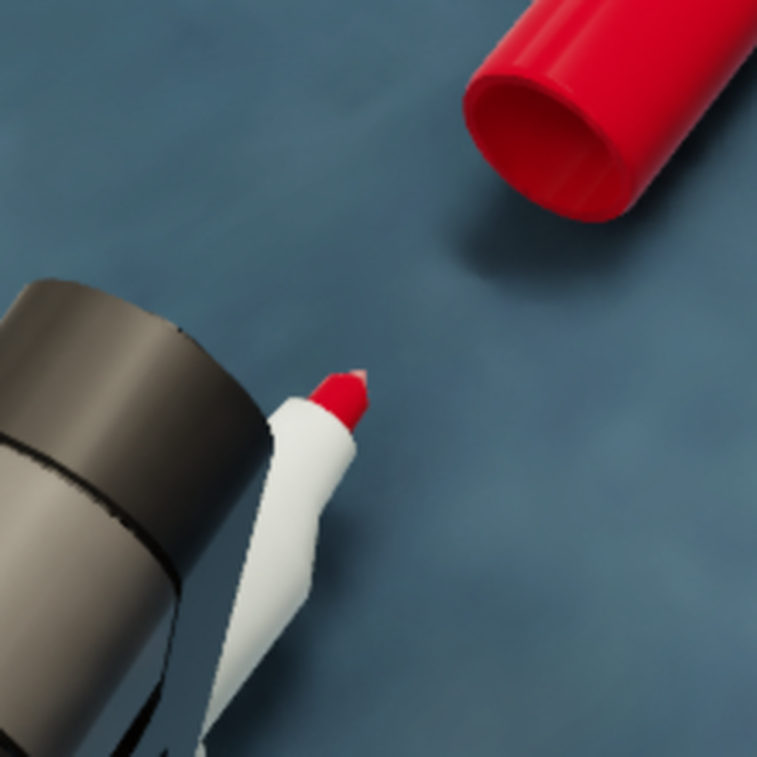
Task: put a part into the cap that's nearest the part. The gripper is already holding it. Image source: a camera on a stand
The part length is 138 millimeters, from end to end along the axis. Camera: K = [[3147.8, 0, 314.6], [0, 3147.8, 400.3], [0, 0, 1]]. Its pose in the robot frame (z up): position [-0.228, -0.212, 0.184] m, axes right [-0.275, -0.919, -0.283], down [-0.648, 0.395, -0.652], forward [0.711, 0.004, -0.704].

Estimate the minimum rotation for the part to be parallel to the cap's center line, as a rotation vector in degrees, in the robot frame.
[0, 0, -2]
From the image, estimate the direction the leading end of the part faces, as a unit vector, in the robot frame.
[0.63, -0.78, -0.01]
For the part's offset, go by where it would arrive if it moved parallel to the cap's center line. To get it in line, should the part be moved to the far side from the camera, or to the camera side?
To the far side from the camera, 2.0 mm.
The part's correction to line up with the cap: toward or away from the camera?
Away
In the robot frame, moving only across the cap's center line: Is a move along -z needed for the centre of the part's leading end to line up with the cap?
Yes
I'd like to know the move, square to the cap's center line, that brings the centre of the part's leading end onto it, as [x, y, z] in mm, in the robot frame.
[0.8, 0.6, -1.8]
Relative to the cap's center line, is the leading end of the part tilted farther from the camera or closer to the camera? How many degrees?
Farther, 2°
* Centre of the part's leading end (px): (364, 370)
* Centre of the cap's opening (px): (546, 148)
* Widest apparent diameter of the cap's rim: 173 px
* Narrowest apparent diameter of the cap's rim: 90 px
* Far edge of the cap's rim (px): (518, 183)
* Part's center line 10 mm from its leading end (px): (294, 462)
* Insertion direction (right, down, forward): [0.57, -0.71, 0.43]
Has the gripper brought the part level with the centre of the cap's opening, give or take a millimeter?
No
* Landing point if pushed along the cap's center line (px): (551, 136)
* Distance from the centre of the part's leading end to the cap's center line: 2.0 mm
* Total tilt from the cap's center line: 2°
